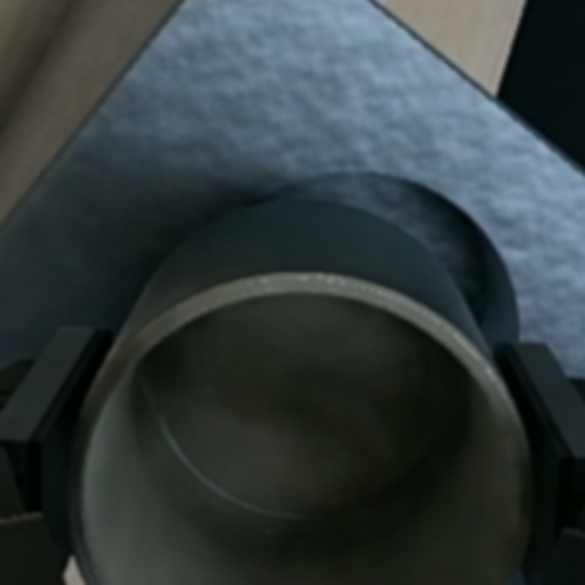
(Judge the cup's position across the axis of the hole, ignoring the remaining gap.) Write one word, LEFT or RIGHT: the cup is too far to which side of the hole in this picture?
LEFT
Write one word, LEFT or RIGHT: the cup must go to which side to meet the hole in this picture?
RIGHT
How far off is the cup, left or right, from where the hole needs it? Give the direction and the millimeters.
9 mm left
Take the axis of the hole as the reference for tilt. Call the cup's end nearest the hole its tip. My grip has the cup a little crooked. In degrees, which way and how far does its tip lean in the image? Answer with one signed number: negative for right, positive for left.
-4°
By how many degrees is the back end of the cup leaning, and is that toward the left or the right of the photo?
4°, toward the left.
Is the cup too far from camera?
No
